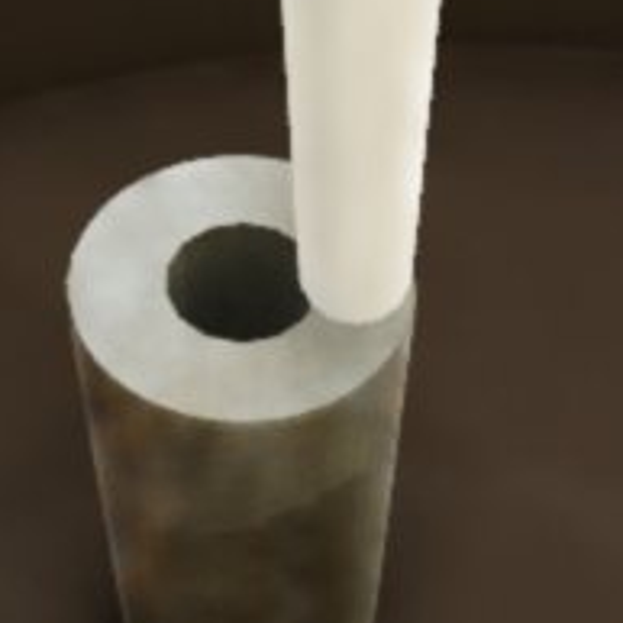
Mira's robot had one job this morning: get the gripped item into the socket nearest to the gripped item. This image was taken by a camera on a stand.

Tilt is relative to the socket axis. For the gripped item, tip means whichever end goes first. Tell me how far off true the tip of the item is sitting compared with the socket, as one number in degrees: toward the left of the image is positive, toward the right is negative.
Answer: -2°
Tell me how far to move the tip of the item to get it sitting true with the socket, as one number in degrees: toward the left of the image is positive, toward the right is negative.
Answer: 2°
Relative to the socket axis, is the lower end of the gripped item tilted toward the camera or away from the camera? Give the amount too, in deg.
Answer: away, 15°
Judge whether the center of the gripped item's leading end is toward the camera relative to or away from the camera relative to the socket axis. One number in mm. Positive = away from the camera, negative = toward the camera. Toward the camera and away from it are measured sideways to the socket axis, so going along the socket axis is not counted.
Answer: -1.5
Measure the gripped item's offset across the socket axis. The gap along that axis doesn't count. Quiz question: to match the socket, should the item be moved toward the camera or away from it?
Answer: Away from it
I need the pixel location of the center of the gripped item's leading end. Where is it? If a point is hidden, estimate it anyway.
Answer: [355, 271]
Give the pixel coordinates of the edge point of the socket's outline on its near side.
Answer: [239, 342]
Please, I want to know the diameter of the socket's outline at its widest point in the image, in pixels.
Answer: 154 px
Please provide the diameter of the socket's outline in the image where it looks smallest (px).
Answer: 118 px
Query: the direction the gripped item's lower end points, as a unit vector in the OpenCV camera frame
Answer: [-0.04, 0.26, 0.96]
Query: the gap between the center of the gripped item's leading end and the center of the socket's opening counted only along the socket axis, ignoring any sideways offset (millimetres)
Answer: 3.2 mm
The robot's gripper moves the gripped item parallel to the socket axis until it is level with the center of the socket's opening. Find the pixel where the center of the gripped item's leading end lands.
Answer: [352, 301]
